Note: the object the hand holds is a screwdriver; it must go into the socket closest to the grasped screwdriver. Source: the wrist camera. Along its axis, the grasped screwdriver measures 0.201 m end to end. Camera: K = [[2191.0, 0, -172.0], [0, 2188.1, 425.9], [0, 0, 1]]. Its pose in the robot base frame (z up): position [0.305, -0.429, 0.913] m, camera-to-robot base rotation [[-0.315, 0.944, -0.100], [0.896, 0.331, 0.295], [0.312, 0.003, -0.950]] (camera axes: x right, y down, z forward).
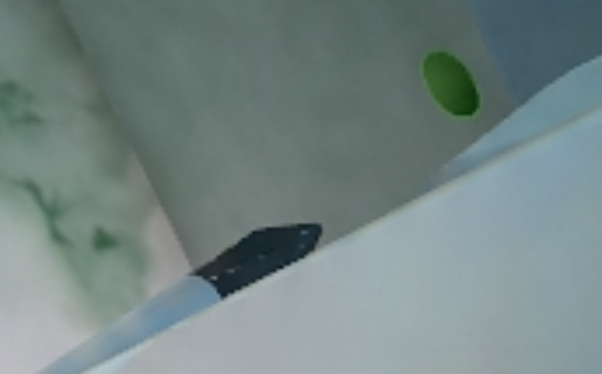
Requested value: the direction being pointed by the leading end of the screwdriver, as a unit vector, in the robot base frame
[-0.74, 0.65, -0.17]
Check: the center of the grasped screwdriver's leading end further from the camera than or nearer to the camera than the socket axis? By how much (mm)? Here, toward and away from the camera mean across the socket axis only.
Nearer, 0.6 mm
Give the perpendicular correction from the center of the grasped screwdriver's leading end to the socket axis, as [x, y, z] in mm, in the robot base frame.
[-2.4, -3.0, -1.5]
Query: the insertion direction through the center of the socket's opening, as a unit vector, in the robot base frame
[-0.78, 0.62, 0.00]
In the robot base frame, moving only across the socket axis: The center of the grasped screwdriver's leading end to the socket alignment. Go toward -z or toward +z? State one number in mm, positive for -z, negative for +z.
1.5
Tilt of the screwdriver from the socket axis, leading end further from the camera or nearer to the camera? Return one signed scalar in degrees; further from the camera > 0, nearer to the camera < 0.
10
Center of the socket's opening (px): [450, 84]
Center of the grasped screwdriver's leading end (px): [318, 227]
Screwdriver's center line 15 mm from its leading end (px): [202, 305]
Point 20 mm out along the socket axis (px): [286, 194]
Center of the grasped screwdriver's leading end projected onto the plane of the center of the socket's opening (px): [479, 118]
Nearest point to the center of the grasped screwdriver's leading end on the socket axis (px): [290, 192]
